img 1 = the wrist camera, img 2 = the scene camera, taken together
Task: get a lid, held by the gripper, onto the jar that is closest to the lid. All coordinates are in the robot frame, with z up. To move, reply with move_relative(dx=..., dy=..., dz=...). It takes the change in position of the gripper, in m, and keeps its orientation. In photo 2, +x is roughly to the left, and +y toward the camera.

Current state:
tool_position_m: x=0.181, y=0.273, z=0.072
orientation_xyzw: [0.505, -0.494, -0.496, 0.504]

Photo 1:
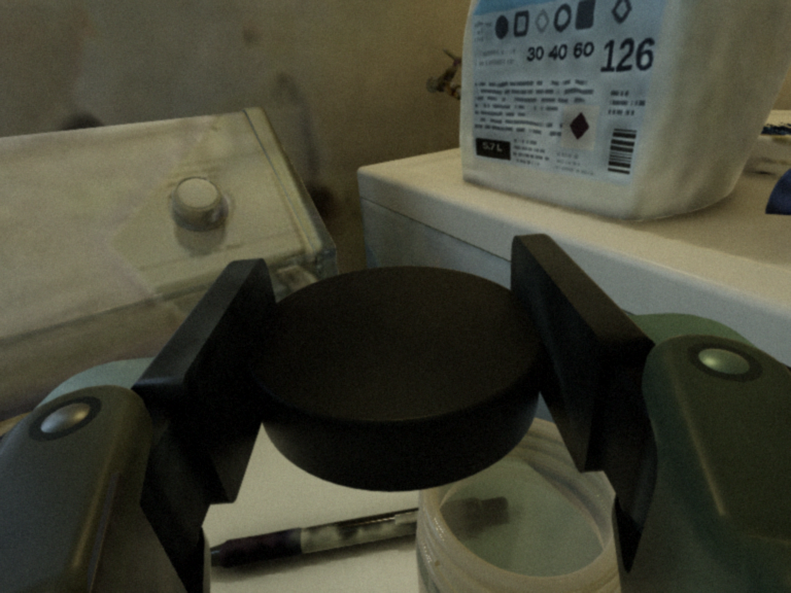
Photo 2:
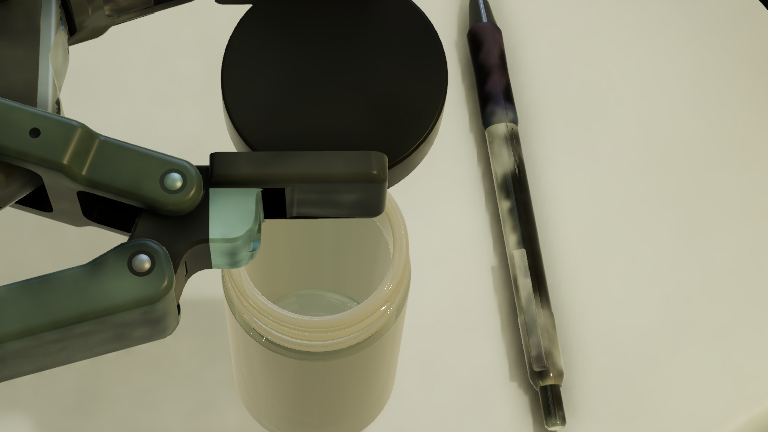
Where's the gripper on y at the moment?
0.273
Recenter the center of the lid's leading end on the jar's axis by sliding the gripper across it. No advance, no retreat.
move_relative(dx=0.004, dy=0.024, dz=0.000)
